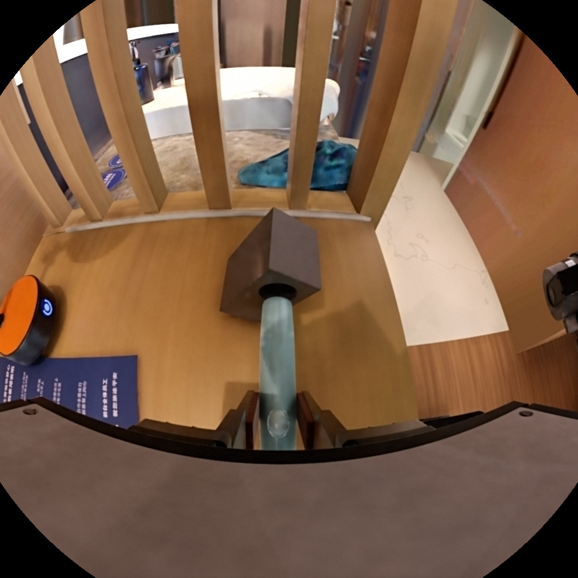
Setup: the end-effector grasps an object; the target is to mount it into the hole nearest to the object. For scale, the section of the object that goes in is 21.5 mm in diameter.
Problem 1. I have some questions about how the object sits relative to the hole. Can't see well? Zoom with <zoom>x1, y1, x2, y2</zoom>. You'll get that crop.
<zoom>160, 250, 320, 410</zoom>
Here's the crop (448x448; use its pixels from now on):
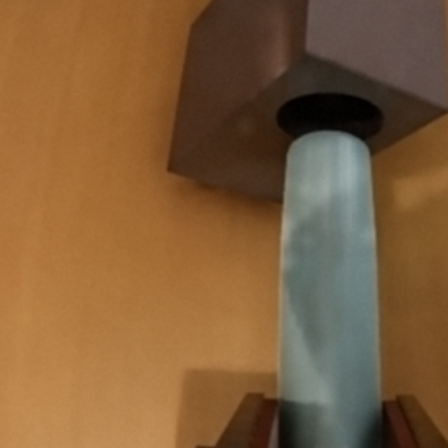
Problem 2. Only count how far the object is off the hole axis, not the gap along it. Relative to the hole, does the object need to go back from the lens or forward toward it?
Forward toward the lens, 3 mm.
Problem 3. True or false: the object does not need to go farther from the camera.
True
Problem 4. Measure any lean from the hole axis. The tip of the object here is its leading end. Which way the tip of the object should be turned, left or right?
It should be turned to the right.
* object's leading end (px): (328,145)
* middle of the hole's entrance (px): (330,120)
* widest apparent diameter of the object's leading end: 77 px
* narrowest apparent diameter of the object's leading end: 34 px
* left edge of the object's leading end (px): (290,144)
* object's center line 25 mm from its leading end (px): (328,243)
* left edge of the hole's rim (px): (275,118)
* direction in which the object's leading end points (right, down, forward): [-0.02, -0.87, 0.49]
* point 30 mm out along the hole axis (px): (326,239)
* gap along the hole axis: 5 mm
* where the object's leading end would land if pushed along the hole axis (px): (329,126)
